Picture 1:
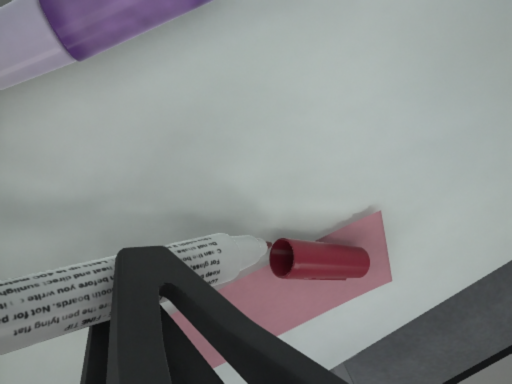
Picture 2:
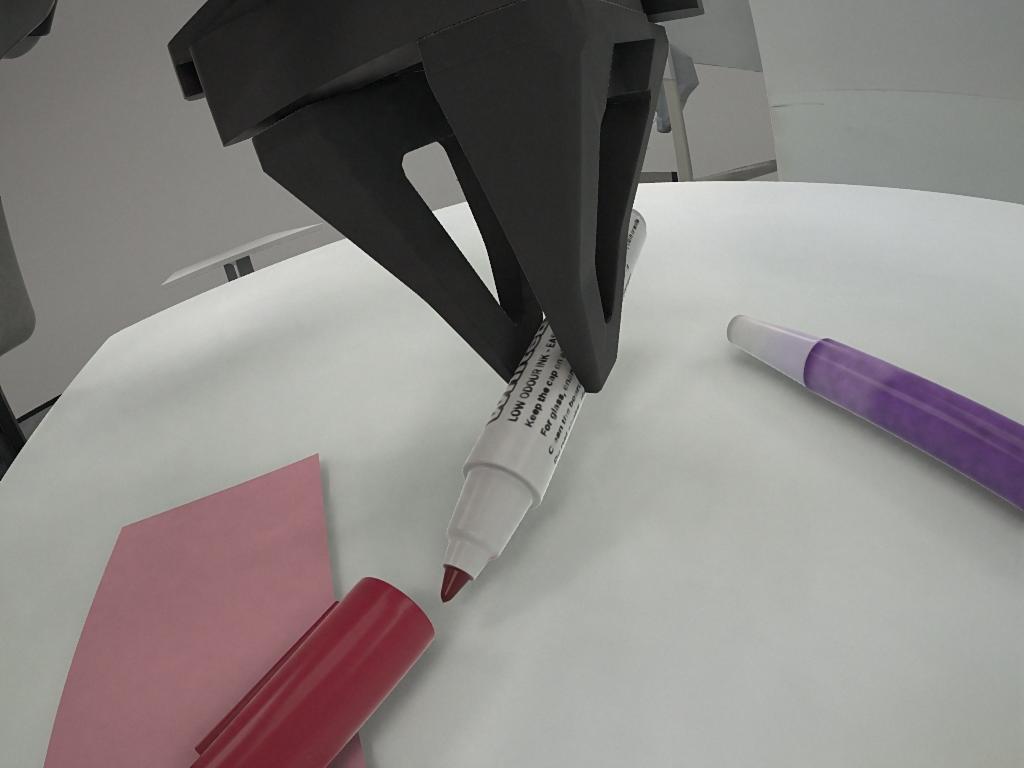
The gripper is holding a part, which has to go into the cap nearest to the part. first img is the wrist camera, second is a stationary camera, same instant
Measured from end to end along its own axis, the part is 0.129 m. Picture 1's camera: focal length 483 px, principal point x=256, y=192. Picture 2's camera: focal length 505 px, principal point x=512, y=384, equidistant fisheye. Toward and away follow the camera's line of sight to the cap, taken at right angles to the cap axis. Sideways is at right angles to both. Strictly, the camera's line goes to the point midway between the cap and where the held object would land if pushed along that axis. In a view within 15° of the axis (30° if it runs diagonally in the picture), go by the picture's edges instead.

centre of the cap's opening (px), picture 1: x=281, y=258
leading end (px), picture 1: x=272, y=243
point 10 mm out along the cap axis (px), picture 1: x=260, y=256
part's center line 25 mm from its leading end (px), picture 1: x=224, y=256
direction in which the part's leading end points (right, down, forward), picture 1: [0.67, -0.10, 0.74]
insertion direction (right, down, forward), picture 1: [0.80, 0.12, 0.59]
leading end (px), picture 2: x=442, y=603
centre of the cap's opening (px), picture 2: x=396, y=609
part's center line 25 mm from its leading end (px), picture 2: x=500, y=487
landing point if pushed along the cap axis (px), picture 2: x=422, y=628
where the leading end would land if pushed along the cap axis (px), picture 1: x=284, y=244

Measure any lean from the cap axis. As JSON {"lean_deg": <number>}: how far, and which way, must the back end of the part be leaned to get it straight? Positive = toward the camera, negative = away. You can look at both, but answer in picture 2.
{"lean_deg": -13}

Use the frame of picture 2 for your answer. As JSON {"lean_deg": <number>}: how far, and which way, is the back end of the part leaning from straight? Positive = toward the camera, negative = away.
{"lean_deg": 13}

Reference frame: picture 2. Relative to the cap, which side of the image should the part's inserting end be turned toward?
Left

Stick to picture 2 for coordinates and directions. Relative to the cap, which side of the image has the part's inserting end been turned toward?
Right

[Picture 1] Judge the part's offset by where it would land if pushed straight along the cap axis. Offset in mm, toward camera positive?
1 mm
